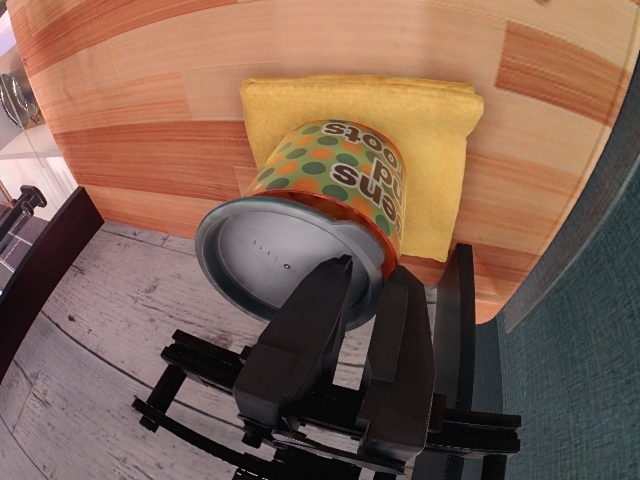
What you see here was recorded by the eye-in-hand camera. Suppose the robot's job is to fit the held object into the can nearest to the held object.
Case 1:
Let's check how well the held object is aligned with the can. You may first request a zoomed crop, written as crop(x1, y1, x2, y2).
crop(130, 110, 440, 420)
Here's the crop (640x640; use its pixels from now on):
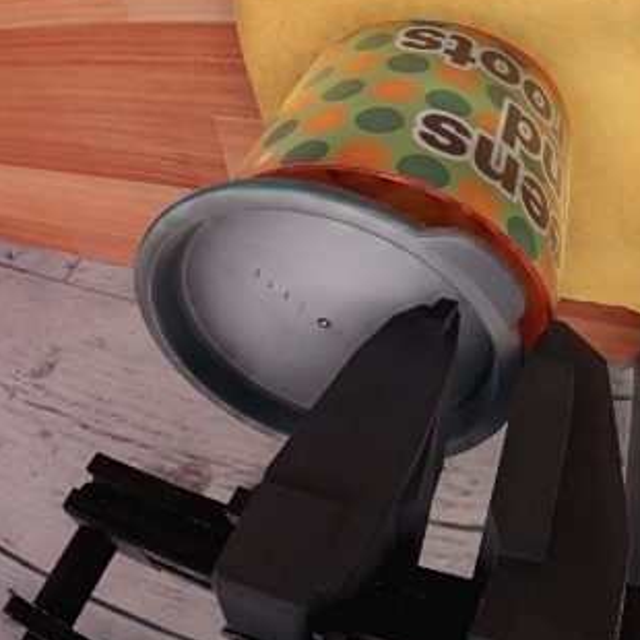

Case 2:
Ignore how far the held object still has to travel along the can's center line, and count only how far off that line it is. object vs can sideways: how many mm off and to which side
5.4 mm, left

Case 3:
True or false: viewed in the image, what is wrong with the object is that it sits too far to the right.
False

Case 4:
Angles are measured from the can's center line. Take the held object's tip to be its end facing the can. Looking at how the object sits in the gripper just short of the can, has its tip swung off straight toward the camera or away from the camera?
Its tip has swung 5° away from the camera.

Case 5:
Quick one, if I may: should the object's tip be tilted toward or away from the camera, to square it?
Toward

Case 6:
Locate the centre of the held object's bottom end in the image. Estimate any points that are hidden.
(328, 326)

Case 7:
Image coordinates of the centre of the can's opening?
(368, 312)

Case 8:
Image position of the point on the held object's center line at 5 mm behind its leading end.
(318, 349)

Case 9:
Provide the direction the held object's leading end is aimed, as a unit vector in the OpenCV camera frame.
[0.23, -0.67, 0.71]

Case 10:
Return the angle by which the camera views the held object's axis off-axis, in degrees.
52

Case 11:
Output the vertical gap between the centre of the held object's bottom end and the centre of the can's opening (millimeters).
5.7

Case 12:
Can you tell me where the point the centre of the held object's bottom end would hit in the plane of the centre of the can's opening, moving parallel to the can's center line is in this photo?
(338, 301)

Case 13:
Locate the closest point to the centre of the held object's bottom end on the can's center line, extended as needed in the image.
(358, 338)
